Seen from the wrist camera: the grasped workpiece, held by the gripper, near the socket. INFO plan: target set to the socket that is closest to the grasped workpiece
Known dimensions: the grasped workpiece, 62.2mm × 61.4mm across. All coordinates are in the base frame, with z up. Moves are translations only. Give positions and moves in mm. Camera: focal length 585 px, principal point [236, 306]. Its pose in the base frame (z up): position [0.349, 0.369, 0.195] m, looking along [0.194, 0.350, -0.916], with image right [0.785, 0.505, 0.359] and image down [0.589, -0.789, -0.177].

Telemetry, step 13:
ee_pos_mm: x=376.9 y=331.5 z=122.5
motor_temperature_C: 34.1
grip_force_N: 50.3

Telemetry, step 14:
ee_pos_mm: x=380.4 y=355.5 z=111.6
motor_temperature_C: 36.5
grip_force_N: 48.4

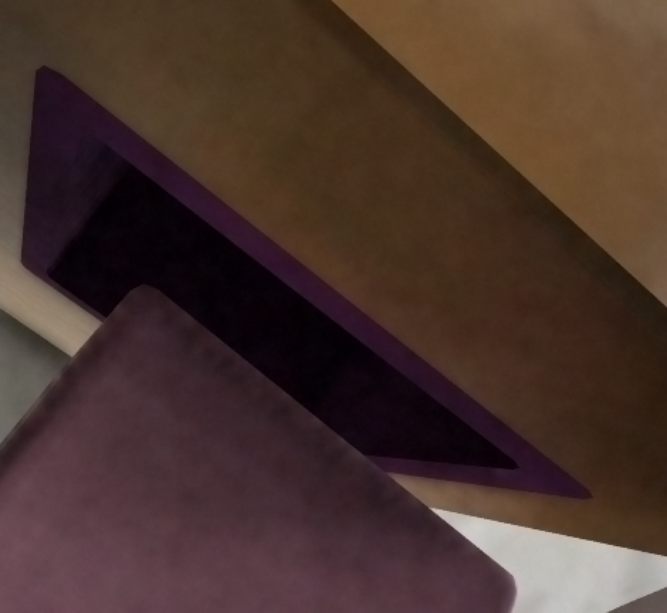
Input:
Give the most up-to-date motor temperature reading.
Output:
36.5 C

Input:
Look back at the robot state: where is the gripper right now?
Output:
x=380.4 y=355.5 z=111.6

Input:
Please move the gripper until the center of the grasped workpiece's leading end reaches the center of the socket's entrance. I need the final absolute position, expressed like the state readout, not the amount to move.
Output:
x=367.7 y=366.6 z=117.0

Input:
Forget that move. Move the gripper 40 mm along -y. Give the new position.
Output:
x=380.4 y=315.5 z=111.6
